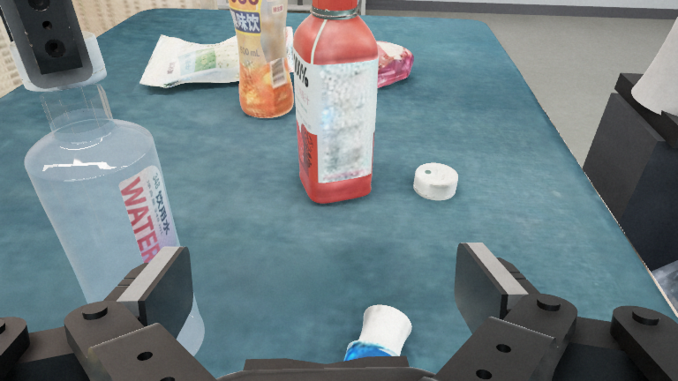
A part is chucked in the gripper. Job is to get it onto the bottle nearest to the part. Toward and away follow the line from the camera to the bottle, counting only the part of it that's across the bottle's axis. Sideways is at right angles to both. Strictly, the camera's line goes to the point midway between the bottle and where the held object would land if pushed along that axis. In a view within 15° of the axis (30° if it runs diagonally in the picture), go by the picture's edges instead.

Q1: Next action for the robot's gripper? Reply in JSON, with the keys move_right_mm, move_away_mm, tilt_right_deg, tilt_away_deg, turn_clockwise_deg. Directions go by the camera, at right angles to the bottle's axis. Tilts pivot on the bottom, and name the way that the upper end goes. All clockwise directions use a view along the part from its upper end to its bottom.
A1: {"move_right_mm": 0.2, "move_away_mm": -0.3, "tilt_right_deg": 0, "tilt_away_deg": -7, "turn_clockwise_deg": 0}
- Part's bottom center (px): [67, 80]
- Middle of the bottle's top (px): [72, 93]
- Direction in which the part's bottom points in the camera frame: [0.04, 0.87, 0.49]
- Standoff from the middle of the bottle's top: 6 mm
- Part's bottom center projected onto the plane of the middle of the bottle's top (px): [71, 93]
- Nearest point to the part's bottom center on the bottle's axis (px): [67, 80]
